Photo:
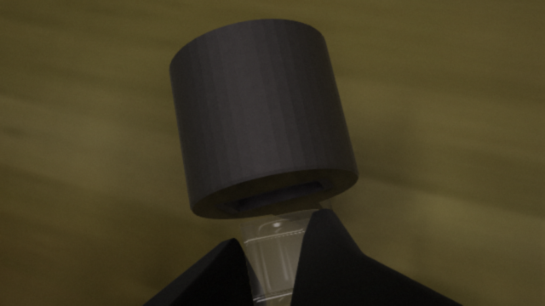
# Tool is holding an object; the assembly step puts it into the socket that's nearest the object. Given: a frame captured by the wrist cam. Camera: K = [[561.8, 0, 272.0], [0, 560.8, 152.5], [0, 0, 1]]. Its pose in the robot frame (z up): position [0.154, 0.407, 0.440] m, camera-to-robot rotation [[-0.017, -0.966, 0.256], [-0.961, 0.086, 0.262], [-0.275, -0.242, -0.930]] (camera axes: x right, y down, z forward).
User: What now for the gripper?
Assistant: Tilt the object's tail end 16.0 deg further from the camera, pivoting on its leading end. Roll it 14.4 deg anticlockwise, as seen from its tail end. Move the object 3.7 mm nearer to the camera. Then push it straight in.
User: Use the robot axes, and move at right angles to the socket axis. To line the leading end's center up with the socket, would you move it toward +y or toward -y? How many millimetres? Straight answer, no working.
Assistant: 0.9 mm -y
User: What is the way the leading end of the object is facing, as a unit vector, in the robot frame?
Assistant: [0.93, 0.26, -0.26]
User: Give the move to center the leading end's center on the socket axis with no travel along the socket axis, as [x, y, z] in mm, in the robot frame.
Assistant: [0.2, -0.9, 3.6]
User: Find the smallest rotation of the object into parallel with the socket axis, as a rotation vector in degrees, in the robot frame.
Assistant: [3, -15, -5]
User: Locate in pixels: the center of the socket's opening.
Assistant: (275, 196)
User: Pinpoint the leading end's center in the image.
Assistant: (280, 220)
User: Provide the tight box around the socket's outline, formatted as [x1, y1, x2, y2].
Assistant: [225, 181, 324, 210]
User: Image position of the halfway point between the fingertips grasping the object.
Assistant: (287, 253)
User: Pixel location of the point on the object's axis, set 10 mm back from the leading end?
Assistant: (291, 269)
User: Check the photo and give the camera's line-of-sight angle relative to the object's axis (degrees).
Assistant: 63.5
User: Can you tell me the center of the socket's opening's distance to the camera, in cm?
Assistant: 10.6 cm
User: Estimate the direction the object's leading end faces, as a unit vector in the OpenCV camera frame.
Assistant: [-0.19, -0.81, 0.55]
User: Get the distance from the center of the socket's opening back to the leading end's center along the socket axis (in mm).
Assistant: 4.0
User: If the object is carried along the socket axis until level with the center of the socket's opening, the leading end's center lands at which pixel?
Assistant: (276, 200)
